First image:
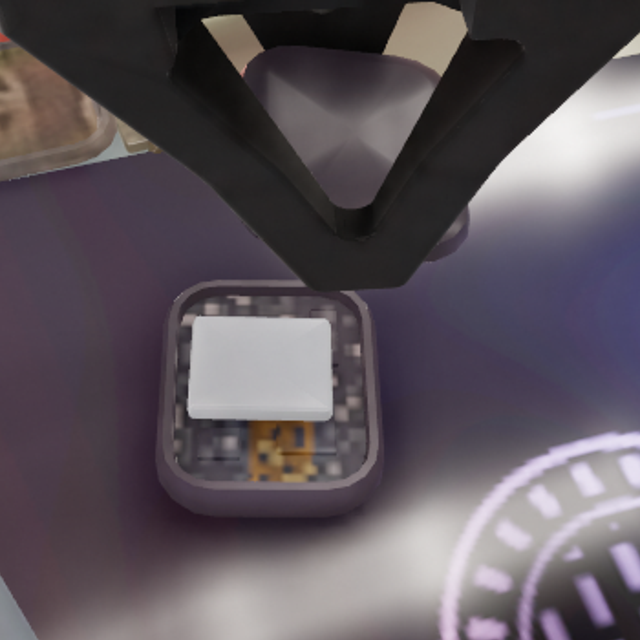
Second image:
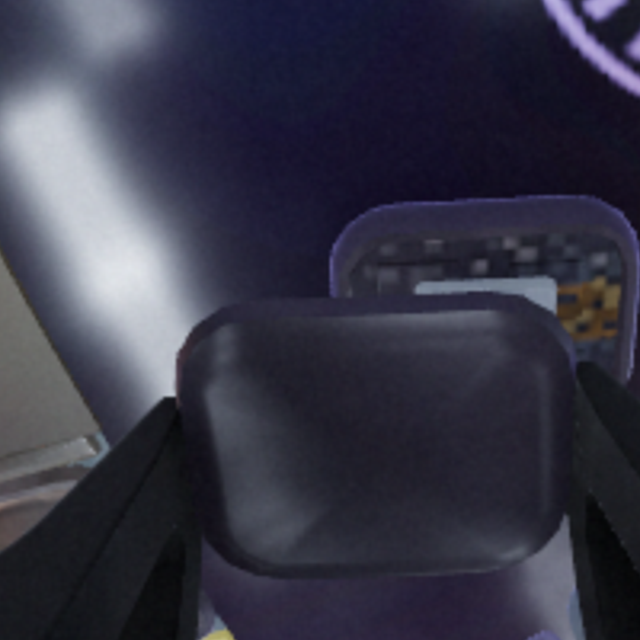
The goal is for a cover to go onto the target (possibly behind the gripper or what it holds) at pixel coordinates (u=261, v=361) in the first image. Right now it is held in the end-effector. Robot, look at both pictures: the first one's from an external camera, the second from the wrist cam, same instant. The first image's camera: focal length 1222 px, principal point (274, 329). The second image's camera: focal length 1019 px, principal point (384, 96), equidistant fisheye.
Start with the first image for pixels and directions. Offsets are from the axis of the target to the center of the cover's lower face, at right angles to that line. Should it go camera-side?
Yes.

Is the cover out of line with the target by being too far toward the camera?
No

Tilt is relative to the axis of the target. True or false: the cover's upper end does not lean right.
false

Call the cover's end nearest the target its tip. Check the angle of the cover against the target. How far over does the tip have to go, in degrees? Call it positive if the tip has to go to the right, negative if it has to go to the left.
+6°

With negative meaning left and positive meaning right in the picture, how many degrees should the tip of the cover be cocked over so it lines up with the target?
6°

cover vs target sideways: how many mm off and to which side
12.0 mm, right

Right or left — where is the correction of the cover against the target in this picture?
Left

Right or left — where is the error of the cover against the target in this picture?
Right
